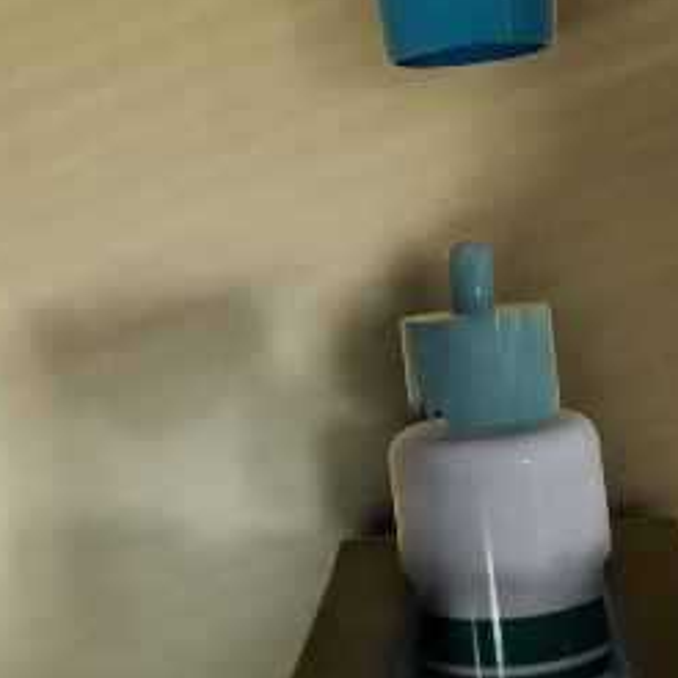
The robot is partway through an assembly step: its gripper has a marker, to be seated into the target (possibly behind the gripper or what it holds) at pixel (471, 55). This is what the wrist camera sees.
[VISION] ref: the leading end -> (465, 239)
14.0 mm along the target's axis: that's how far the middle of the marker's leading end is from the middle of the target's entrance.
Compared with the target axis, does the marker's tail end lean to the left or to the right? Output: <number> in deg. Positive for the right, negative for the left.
1
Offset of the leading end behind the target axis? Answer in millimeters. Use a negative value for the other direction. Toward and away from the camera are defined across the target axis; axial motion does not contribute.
2.0
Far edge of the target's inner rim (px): (471, 64)
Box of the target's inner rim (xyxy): [395, 41, 548, 67]
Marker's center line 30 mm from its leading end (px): (510, 618)
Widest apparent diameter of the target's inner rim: 154 px
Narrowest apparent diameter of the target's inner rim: 19 px
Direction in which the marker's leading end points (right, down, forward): [-0.12, -0.99, 0.00]
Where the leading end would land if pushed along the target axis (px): (446, 61)
